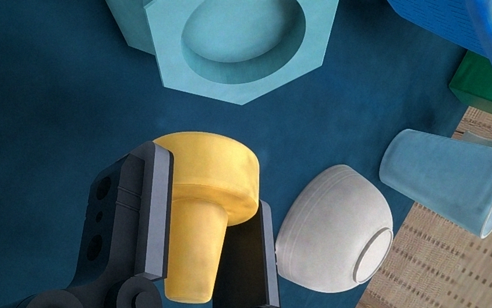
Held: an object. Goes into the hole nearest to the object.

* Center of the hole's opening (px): (243, 40)
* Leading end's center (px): (200, 161)
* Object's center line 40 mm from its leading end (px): (189, 282)
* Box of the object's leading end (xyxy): [142, 129, 259, 185]
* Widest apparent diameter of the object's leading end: 117 px
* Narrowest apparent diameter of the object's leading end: 55 px
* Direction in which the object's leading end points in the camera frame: [0.07, -0.91, 0.41]
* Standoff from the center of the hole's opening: 34.1 mm
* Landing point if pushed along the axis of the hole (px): (190, 82)

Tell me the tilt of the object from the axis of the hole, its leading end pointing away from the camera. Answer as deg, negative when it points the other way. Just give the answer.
-1

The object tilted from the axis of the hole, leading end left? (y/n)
No

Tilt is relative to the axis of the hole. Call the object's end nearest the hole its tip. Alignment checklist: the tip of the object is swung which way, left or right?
right

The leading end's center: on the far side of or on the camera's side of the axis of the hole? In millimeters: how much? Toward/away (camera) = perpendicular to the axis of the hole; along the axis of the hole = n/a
Far side, 15.1 mm

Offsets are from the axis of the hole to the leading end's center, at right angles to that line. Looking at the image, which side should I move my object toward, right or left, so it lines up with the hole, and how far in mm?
Right, 20.6 mm
